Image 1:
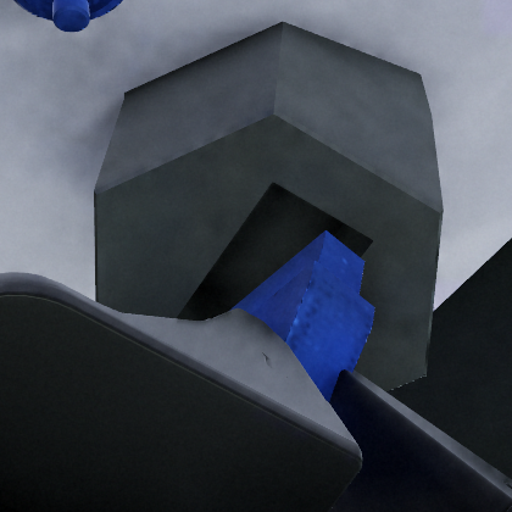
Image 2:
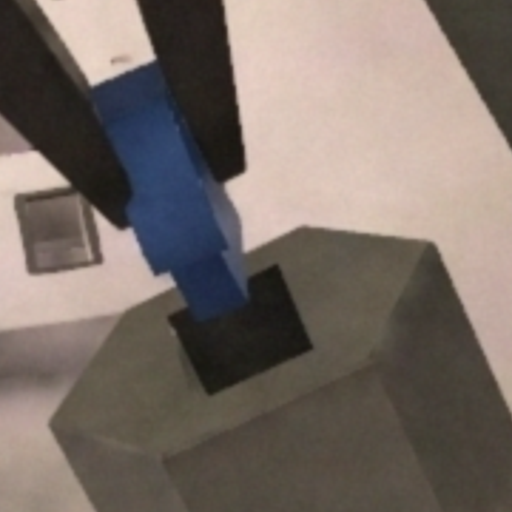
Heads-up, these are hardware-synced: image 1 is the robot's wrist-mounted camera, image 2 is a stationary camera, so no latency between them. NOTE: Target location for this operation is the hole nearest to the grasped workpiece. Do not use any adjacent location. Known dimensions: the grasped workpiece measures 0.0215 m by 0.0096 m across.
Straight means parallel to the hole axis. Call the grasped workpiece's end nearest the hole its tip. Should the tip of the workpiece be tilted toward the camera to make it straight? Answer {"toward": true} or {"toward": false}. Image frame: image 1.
{"toward": false}
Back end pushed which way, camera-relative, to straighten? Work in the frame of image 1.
Toward the camera.
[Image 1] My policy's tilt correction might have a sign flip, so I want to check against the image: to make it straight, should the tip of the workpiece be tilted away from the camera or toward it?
The tip should be tilted away from the camera.
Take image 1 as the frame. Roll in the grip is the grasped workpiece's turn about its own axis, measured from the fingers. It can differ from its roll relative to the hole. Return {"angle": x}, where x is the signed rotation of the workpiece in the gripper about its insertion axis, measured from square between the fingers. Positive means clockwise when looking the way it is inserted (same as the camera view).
{"angle": 10}
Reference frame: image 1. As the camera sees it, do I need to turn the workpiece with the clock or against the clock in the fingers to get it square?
against
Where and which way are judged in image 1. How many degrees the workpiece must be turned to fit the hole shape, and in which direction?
10° counterclockwise
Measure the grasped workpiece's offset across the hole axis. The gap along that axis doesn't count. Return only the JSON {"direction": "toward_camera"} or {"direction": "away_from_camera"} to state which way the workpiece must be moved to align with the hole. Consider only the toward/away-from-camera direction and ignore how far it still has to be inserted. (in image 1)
{"direction": "away_from_camera"}
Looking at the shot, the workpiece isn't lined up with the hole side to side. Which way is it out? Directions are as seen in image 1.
Right
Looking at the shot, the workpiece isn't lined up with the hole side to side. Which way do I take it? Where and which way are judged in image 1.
Left
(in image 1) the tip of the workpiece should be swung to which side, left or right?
left
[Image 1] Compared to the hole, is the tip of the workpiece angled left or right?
Right.
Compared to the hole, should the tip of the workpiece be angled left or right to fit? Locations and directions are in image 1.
Left.
